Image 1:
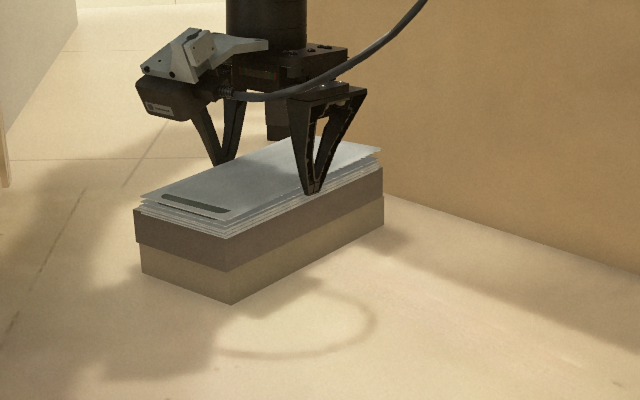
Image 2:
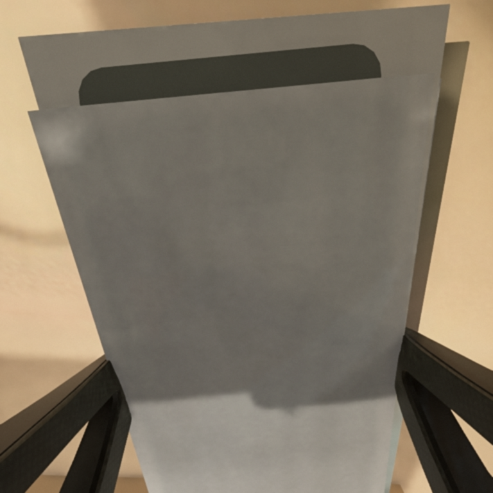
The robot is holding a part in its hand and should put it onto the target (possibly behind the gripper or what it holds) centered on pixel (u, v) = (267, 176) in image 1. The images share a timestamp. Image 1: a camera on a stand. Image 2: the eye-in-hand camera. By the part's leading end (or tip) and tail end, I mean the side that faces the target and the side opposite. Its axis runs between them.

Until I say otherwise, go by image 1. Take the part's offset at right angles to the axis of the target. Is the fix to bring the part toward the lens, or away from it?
Away from the lens, 5.5 mm.
